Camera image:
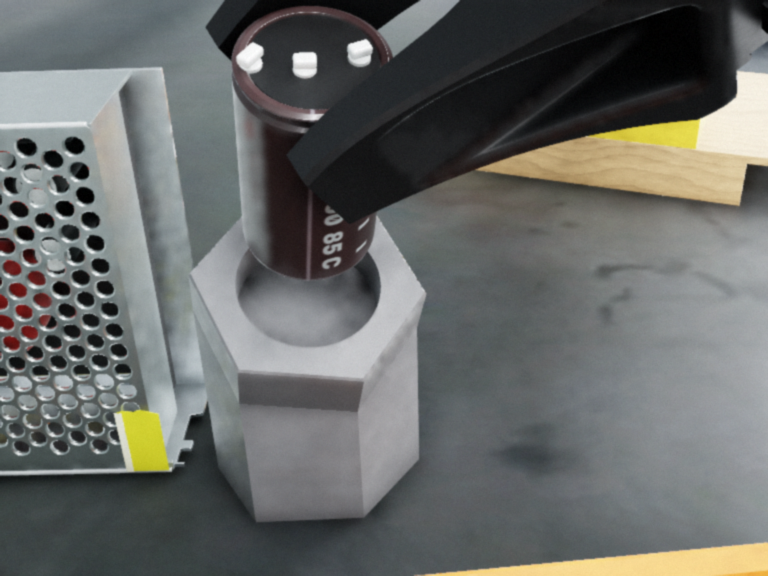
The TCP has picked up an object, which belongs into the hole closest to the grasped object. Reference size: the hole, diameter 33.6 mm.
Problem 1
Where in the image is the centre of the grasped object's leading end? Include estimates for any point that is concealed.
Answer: (309, 228)
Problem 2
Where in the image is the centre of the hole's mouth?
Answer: (308, 283)
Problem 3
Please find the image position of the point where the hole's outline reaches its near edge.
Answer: (304, 347)
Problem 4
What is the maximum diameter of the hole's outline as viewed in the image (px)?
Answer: 146 px
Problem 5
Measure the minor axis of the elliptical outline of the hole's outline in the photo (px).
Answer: 123 px
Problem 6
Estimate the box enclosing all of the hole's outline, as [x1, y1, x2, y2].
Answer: [235, 223, 380, 347]
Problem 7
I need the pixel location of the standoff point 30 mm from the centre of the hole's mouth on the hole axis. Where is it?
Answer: (314, 205)
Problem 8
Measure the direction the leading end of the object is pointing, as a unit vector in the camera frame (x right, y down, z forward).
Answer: [-0.08, 0.54, 0.84]
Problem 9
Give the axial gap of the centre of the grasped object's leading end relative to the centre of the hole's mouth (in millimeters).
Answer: 15.8 mm
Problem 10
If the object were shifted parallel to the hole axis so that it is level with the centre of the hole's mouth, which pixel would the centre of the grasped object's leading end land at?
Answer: (306, 267)
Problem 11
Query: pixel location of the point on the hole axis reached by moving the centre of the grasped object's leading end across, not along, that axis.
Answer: (311, 244)
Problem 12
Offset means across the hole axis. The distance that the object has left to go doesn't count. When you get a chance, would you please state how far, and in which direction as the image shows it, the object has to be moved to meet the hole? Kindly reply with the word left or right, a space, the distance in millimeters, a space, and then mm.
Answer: right 0.8 mm
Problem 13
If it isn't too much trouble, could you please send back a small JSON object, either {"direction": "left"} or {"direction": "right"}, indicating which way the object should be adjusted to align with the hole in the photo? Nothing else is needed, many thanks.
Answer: {"direction": "right"}
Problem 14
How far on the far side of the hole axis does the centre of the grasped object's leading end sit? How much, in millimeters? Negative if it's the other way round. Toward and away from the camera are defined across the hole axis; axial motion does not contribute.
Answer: 4.1
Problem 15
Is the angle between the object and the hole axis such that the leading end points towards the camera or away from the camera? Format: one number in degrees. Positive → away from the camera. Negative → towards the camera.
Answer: -1.1
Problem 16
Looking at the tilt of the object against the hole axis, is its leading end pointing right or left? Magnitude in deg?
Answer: Right, 1.4°
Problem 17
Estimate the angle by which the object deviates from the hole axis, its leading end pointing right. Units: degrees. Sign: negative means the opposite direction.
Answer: 1.4
